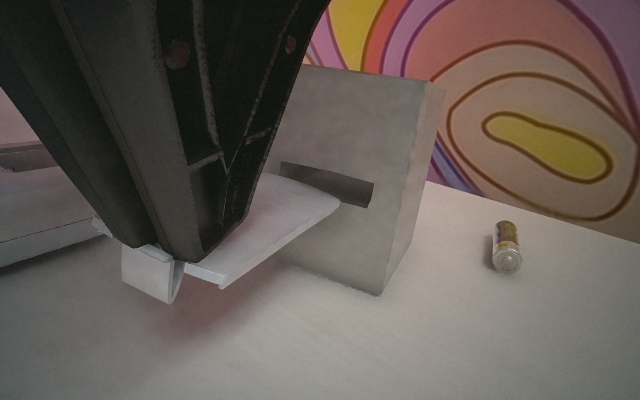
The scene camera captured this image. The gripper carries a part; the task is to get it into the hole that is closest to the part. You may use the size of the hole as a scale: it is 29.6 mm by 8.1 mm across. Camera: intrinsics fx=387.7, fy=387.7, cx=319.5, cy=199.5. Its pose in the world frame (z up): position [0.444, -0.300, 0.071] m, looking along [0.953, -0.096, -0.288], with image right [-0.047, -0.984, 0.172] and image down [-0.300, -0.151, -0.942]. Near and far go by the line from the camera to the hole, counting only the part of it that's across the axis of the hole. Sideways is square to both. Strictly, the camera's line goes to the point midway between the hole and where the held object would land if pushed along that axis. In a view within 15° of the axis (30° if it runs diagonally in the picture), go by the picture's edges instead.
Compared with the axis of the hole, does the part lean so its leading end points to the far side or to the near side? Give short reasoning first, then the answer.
Leading end at [304, 187]
50 mm back along its center line: [199, 231]
If it were straight, that would be at [185, 236]
The difference has a component of 13.7 px to the near side
At about 4.24 px/mm, that's 13.7 / 4.24 = 3.2 mm
Its back end leans asin(3.2 / 50) = 4° that way, so its leading end points to the far side
Final answer: far side
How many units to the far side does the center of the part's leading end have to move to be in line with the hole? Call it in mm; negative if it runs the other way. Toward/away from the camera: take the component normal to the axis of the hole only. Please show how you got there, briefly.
Leading end at [304, 187], hole at [323, 183]
Gap along the axis ≈ 1.6 mm
Pushed straight in, it lands at [306, 186]
Its miss has a component of 17.1 px to the far side
Scale that way ≈ 3.05 px/mm
Offset = 17.1 / 3.05 = 5.6 mm
Final answer: -5.6
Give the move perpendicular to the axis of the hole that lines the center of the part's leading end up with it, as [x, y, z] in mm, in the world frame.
[-2.3, -4.7, 2.4]
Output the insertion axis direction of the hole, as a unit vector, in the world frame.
[0.90, -0.44, 0.00]
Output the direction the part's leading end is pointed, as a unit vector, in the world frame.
[0.92, -0.39, -0.04]
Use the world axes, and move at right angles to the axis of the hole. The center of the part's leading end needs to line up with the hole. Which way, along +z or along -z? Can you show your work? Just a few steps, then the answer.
Move toward the bottom of the picture ≈ 1.1 mm, along [-0.26, -0.53, -0.81]
Move to the far side ≈ -5.6 mm, along [0.35, 0.73, -0.59]
z: 1.1 × -0.81 + -5.6 × -0.59 = 2.4 mm
Final answer: +z
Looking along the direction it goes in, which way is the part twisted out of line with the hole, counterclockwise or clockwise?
It's twisted 6° clockwise out of line.
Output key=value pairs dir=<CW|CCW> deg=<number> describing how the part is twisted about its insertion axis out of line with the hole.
dir=CW deg=6
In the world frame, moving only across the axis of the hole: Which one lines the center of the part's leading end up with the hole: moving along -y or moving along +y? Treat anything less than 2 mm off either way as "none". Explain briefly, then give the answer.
Move toward the bottom of the picture ≈ 1.1 mm, along [-0.26, -0.53, -0.81]
Move to the far side ≈ -5.6 mm, along [0.35, 0.73, -0.59]
y: 1.1 × -0.53 + -5.6 × 0.73 = -4.7 mm
Final answer: -y
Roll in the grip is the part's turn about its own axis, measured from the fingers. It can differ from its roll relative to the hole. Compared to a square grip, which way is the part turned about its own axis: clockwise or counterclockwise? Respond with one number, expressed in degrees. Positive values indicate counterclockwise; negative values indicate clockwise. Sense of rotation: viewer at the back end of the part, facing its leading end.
-5
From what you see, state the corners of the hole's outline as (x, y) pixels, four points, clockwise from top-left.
[281, 159], [374, 181], [369, 209], [277, 185]
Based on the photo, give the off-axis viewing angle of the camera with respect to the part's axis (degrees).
24
